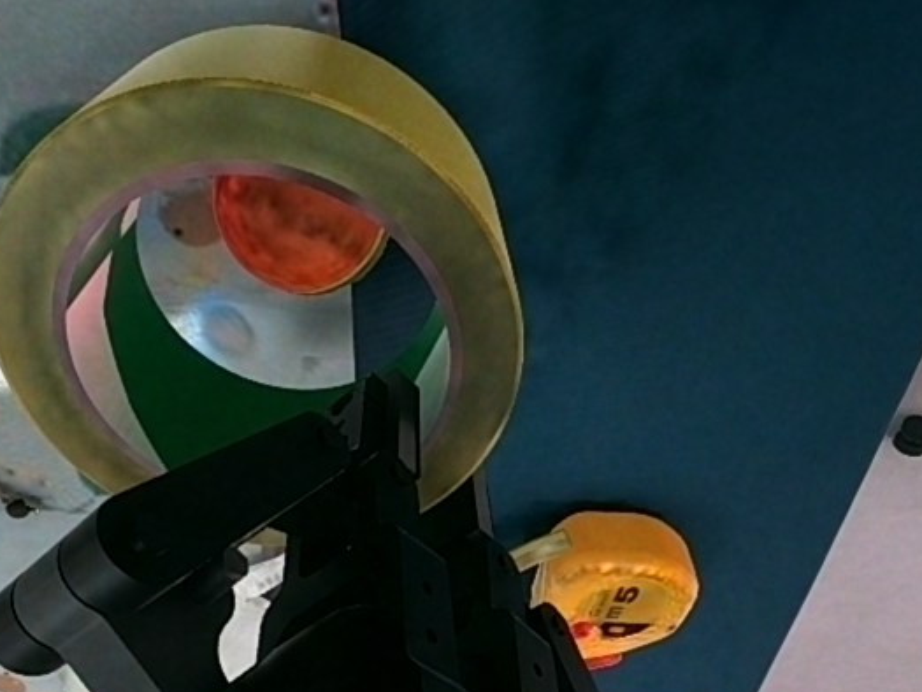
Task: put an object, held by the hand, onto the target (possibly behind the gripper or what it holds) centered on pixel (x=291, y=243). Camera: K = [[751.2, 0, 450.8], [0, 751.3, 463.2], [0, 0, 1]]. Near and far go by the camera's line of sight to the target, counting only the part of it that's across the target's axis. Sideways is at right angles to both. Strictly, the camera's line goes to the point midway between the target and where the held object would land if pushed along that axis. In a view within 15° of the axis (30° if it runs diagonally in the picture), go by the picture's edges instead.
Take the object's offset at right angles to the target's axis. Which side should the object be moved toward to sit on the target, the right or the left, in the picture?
left

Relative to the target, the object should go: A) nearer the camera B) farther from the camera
A

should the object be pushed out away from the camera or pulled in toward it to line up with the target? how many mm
pulled in toward the camera, 1.6 mm

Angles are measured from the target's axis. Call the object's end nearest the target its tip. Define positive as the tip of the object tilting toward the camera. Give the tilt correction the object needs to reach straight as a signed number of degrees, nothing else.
4

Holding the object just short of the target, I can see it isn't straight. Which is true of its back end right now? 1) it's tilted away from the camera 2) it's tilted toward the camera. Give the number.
2
